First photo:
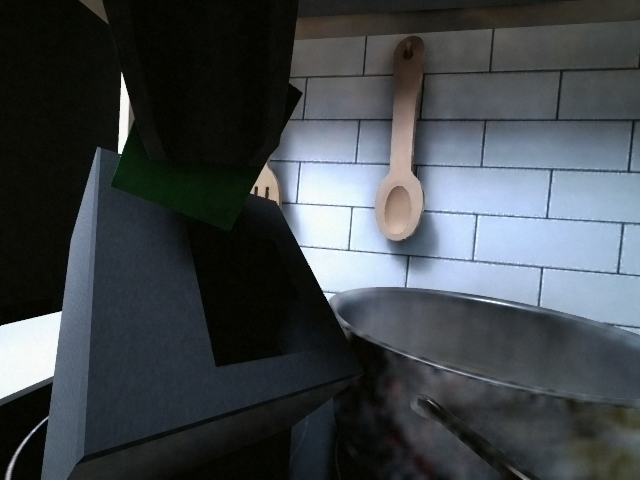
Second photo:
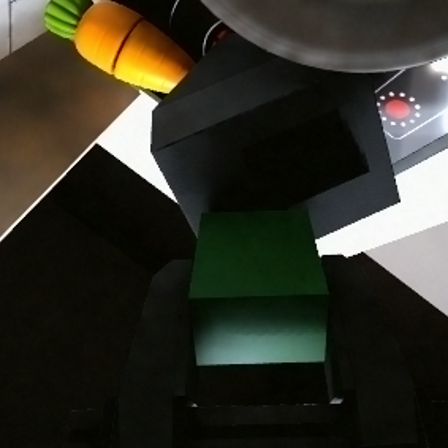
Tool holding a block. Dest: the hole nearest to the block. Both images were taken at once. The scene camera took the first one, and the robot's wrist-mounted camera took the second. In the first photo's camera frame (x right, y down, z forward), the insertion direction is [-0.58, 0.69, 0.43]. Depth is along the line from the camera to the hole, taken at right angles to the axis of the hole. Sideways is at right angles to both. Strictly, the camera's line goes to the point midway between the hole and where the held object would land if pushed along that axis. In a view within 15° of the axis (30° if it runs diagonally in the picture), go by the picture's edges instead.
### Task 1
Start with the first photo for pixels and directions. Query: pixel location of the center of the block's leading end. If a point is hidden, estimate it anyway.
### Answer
(184, 185)
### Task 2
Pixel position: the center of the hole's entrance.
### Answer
(253, 285)
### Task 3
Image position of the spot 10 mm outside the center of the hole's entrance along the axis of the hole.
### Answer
(271, 262)
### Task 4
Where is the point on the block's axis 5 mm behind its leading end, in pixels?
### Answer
(191, 170)
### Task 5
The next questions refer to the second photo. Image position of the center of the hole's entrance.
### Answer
(309, 161)
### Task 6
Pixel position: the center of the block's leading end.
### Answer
(255, 240)
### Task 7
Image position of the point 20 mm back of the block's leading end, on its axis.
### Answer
(257, 283)
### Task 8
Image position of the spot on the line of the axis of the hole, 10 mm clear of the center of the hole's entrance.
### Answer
(319, 174)
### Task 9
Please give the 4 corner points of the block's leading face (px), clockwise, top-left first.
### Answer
(201, 212), (307, 208), (305, 266), (206, 270)
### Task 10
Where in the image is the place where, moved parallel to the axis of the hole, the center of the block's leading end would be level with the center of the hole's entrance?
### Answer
(250, 228)
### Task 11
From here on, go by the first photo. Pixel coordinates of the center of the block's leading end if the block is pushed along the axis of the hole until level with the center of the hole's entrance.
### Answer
(175, 204)
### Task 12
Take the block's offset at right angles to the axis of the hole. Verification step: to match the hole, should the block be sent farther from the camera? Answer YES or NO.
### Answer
NO
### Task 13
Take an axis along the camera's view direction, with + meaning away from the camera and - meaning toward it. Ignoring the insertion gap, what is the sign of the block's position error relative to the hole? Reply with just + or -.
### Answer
+
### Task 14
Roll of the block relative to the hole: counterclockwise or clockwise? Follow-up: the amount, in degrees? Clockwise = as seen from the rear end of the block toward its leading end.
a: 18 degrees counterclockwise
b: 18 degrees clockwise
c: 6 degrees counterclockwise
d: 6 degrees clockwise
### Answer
b
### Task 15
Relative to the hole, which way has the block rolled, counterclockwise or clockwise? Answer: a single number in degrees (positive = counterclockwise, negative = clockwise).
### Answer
-18
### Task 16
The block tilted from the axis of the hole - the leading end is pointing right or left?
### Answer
right
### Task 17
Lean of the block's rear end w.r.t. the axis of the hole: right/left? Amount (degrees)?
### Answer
3 degrees left
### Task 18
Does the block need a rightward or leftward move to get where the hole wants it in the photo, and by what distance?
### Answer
Rightward, 30.0 mm
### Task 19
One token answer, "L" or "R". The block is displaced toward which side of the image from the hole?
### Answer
L
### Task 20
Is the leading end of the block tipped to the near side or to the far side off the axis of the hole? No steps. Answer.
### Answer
near side
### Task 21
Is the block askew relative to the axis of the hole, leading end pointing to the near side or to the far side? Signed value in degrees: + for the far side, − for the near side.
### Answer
-11
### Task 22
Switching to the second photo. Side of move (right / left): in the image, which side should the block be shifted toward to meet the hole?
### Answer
Right
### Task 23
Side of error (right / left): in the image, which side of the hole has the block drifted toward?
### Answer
Left
